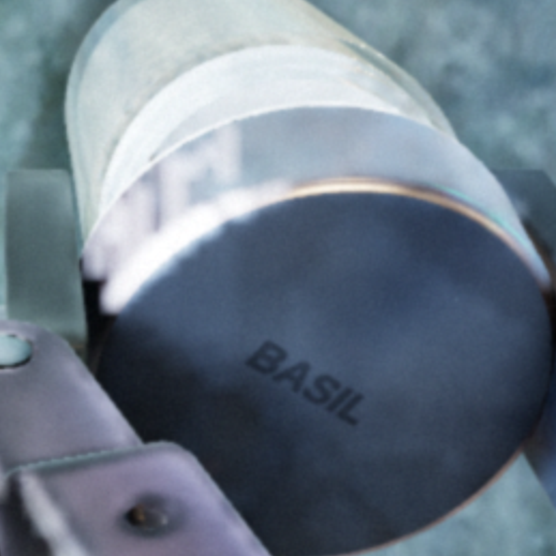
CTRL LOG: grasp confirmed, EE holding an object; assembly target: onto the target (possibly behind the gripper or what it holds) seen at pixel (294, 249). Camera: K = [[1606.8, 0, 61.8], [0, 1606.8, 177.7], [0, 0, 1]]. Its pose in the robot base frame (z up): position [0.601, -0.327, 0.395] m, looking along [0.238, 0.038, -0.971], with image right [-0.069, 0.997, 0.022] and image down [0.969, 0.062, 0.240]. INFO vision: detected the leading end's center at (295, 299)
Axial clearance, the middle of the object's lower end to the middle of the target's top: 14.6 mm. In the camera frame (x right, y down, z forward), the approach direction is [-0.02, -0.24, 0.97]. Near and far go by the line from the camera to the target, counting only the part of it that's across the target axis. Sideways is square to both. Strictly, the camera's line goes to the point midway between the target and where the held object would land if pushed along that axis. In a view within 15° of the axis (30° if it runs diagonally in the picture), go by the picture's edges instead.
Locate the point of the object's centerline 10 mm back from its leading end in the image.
(318, 362)
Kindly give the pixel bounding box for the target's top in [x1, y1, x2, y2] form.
[106, 66, 479, 424]
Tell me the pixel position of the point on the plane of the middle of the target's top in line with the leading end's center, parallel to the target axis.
(273, 256)
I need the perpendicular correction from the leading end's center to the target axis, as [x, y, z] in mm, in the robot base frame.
[-0.9, 2.2, 0.0]
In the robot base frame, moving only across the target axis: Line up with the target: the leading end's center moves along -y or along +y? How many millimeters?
+y, 2 mm
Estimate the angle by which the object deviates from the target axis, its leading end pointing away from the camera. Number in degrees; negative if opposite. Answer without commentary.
-16.9
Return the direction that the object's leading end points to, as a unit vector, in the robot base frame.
[-0.29, -0.09, -0.95]
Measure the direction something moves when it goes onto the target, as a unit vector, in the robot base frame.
[0.00, 0.00, -1.00]
